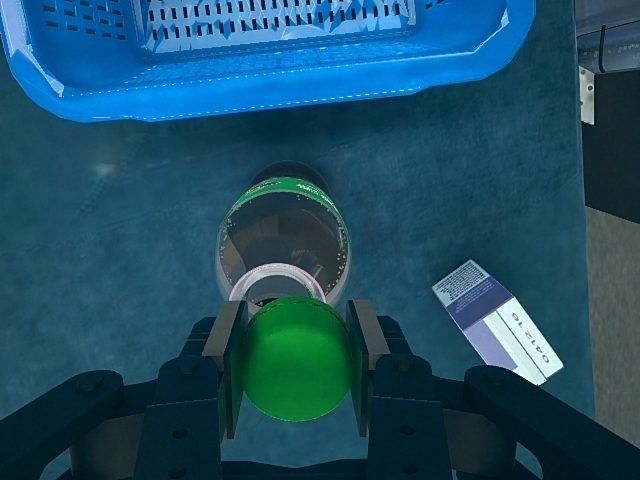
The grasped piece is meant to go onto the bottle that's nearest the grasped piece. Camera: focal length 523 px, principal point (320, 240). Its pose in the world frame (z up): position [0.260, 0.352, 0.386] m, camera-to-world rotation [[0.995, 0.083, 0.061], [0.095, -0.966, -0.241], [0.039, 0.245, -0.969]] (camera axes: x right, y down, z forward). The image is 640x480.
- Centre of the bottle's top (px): (275, 331)
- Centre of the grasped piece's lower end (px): (296, 343)
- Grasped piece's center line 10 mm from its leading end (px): (296, 362)
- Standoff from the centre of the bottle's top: 8.5 mm
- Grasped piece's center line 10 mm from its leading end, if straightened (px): (296, 359)

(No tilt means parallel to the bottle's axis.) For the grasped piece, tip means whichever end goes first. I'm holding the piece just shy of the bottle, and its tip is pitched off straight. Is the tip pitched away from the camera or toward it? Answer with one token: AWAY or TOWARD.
TOWARD

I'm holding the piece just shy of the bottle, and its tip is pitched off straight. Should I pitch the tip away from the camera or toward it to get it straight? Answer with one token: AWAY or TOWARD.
AWAY

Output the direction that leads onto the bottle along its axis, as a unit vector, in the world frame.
[0.00, 0.00, -1.00]

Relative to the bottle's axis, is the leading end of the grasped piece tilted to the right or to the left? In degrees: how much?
0.8° left

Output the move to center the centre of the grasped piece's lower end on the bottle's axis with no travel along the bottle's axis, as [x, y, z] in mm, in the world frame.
[-6.5, -0.6, 0.0]

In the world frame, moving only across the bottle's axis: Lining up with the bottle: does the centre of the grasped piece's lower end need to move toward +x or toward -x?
-x
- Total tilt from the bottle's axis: 5.6°
